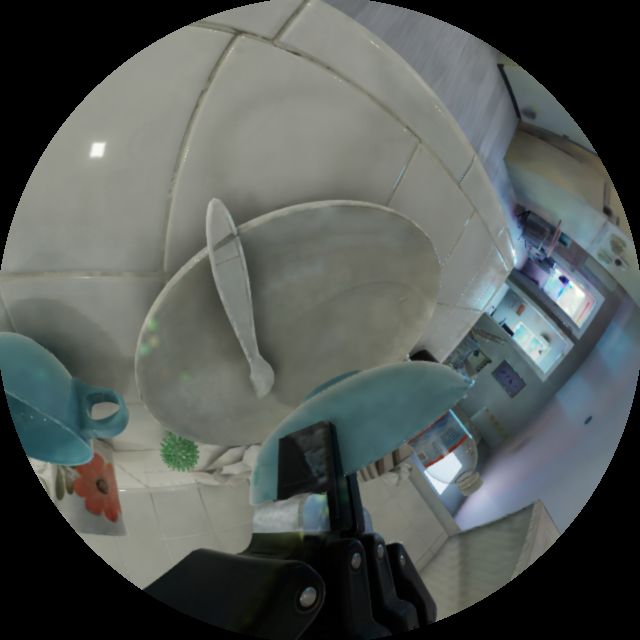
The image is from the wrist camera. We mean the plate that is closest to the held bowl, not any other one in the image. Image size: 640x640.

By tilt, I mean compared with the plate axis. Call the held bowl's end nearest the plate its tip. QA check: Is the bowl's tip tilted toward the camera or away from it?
The tip is tilted 4.8° toward the camera.

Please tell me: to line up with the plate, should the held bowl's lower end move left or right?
Left

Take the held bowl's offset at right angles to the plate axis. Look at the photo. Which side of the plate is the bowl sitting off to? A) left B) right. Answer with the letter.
B

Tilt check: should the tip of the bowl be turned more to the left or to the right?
left
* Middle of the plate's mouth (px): (318, 375)
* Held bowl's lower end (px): (334, 391)
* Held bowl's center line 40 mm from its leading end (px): (364, 444)
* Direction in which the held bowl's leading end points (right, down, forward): [-0.44, -0.71, 0.55]

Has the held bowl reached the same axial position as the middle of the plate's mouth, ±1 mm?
No
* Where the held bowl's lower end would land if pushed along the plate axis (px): (323, 374)
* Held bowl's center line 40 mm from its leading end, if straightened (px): (366, 443)
